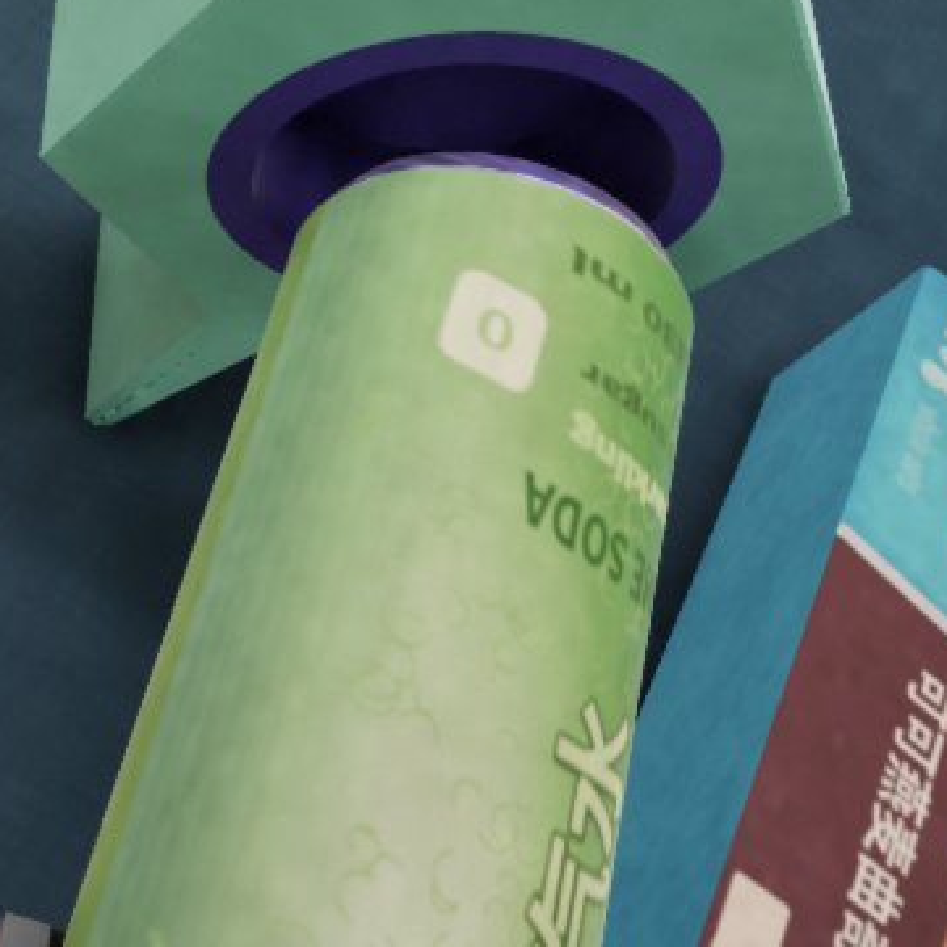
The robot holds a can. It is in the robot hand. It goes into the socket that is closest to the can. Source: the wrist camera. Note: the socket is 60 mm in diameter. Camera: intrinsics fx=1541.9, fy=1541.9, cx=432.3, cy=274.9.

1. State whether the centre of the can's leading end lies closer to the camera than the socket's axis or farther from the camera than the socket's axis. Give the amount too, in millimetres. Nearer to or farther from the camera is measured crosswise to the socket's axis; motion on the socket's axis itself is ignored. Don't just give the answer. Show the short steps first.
Leading end at [499, 261], socket at [464, 190]
Gap along the axis ≈ 10.0 mm
Pushed straight in, it lands at [495, 200]
Its miss has a component of 12.5 px farther from the camera
Scale that way ≈ 3.65 px/mm
Offset = 12.5 / 3.65 = 3.4 mm
Answer: 3.4 mm farther
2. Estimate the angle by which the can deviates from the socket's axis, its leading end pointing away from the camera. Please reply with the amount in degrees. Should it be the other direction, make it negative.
6
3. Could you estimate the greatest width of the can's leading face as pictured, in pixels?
357
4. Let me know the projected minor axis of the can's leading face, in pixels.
198
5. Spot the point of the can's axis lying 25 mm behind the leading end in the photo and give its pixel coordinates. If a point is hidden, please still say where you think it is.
[462, 413]
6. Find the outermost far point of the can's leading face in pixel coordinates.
[499, 353]
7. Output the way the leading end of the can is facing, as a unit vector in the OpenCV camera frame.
[0.22, -0.81, 0.54]
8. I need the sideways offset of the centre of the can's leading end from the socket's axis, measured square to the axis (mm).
5.5
